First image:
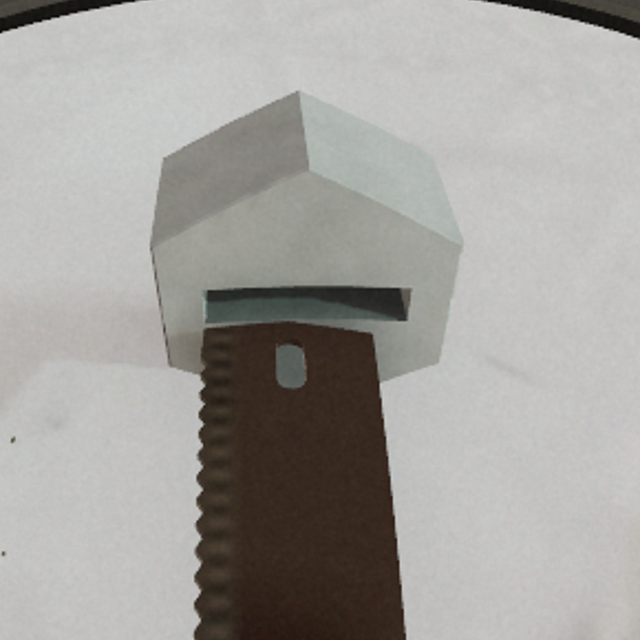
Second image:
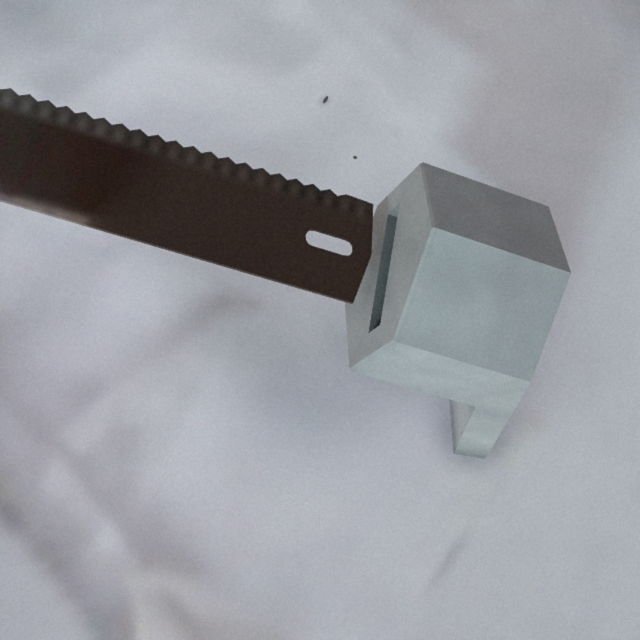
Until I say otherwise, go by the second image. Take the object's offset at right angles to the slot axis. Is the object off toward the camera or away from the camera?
away from the camera
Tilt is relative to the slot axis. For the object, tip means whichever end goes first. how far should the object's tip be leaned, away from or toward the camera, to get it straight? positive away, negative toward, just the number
+2.8°
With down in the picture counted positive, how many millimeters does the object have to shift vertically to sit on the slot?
1.7 mm
